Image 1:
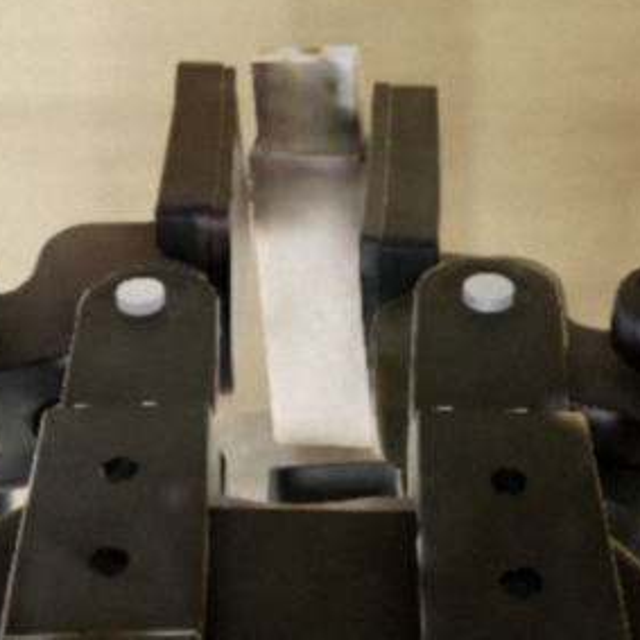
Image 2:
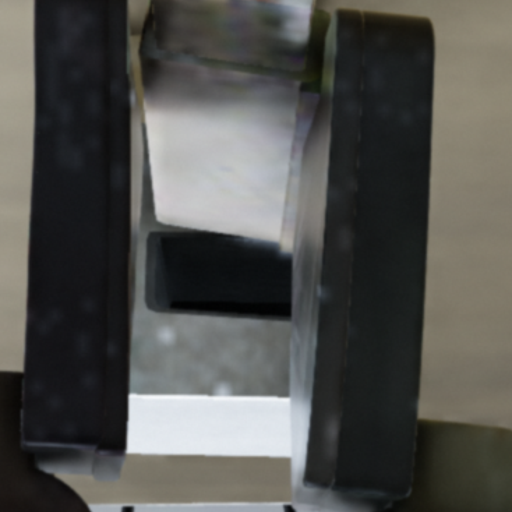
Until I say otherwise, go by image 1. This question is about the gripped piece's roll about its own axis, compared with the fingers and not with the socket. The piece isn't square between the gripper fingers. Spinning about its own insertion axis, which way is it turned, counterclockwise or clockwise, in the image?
clockwise
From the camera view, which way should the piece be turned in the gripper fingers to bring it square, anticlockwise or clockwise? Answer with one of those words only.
anticlockwise
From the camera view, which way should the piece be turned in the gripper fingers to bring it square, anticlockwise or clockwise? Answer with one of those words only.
anticlockwise
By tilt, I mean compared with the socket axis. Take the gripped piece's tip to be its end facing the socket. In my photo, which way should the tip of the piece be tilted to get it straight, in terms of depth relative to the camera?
Away from the camera
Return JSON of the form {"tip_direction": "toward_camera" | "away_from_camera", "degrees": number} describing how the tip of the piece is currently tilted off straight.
{"tip_direction": "toward_camera", "degrees": 2}
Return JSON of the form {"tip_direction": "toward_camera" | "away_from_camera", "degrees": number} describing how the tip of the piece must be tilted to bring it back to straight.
{"tip_direction": "away_from_camera", "degrees": 2}
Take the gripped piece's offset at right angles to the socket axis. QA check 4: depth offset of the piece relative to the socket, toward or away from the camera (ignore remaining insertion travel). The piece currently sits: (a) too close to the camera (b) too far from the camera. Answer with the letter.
b
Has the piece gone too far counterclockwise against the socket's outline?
No
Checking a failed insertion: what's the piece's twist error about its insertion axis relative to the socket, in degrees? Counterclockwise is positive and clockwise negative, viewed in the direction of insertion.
-8°
